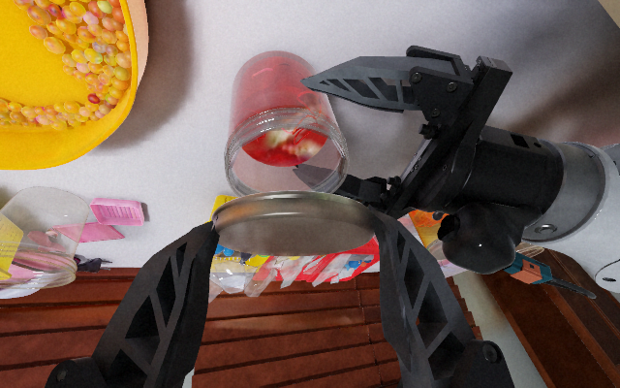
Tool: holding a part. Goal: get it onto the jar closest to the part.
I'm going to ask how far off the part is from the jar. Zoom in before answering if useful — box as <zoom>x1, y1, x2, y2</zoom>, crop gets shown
<zoom>180, 70, 440, 330</zoom>
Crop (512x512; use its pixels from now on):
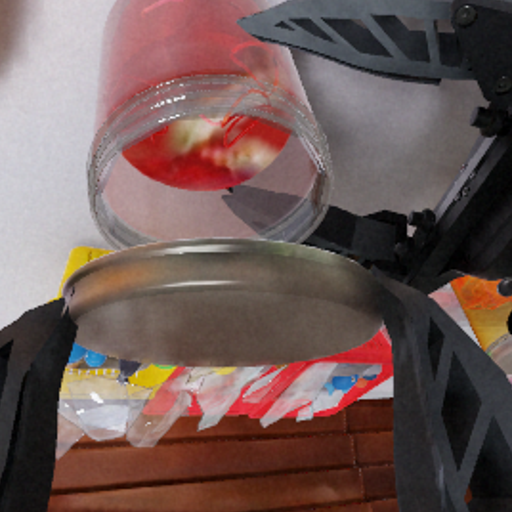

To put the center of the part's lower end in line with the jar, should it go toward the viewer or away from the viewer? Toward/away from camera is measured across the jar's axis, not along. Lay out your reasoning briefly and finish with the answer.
Leading end at [225, 304], jar at [216, 210]
Gap along the axis ≈ 39.7 mm
Pushed straight on, it lands at [211, 201]
Its miss has a component of 9.4 px toward the viewer
Scale that way ≈ 1.99 px/mm
Offset = 9.4 / 1.99 = 4.7 mm
=> away

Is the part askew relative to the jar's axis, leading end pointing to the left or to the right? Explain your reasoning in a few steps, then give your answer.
Leading end at [225, 304]
10 mm back along its center line: [225, 339]
If it were straight, that would be at [229, 336]
The difference has a component of 4.9 px to the left
At about 3.71 px/mm, that's 4.9 / 3.71 = 1.3 mm
Its rear end leans asin(1.3 / 10) = 7° that way, so its leading end points to the right
=> right

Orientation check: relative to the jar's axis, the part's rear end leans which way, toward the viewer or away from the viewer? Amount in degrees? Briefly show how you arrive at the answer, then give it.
Leading end at [225, 304]
10 mm back along its center line: [225, 339]
If it were straight, that would be at [229, 336]
The difference has a component of 3.1 px away from the viewer
At about 1.62 px/mm, that's 3.1 / 1.62 = 1.9 mm
Its rear end leans asin(1.9 / 10) = 11° that way, so its leading end points toward the viewer
=> 11 degrees away
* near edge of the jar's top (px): [203, 108]
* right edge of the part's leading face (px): [376, 301]
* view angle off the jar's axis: 49 degrees
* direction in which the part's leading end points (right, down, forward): [-0.02, -0.90, 0.43]
